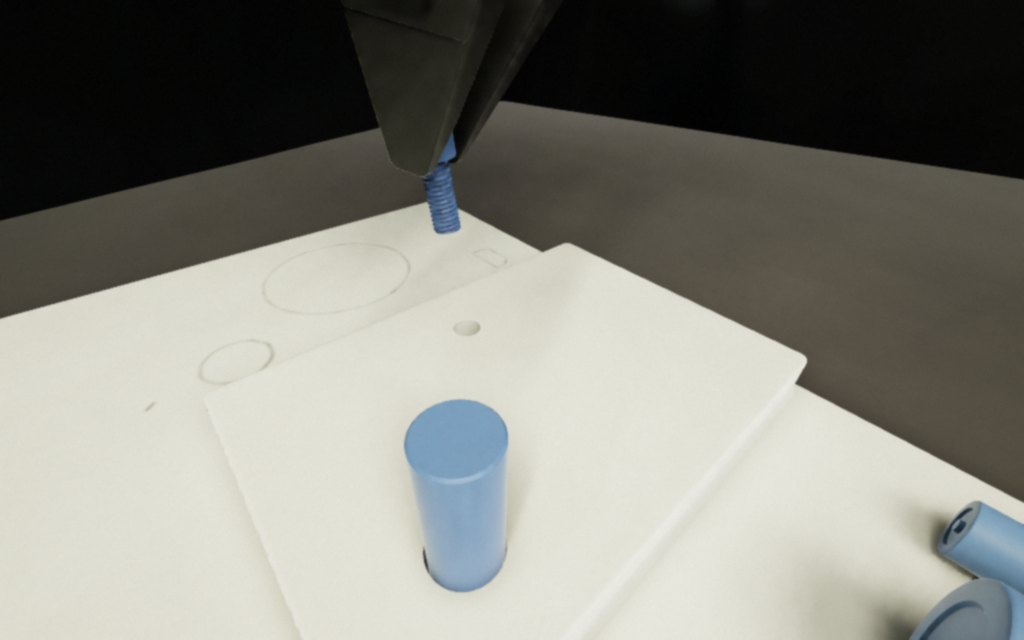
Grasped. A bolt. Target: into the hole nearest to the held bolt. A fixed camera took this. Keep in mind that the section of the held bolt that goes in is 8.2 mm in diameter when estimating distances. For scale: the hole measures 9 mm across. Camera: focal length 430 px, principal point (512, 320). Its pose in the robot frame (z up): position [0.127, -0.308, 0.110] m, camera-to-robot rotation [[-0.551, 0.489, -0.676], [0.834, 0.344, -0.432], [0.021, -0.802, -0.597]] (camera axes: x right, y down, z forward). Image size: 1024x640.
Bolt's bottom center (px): (447, 228)
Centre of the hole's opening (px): (466, 327)
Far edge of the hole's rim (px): (466, 319)
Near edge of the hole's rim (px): (467, 335)
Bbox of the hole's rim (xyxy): [453, 319, 480, 335]
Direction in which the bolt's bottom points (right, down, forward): [0.11, 0.83, 0.55]
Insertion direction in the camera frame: [-0.02, 0.80, 0.60]
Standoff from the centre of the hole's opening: 34.2 mm
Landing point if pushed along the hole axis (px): (454, 320)
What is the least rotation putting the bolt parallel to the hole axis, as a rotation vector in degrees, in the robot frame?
[-8, -2, 0]
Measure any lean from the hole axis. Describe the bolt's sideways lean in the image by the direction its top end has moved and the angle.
Left, 7°
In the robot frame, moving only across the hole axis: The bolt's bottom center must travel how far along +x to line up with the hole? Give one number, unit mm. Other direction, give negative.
0.5
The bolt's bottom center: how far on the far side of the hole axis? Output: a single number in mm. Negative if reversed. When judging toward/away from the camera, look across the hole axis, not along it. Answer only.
4.3
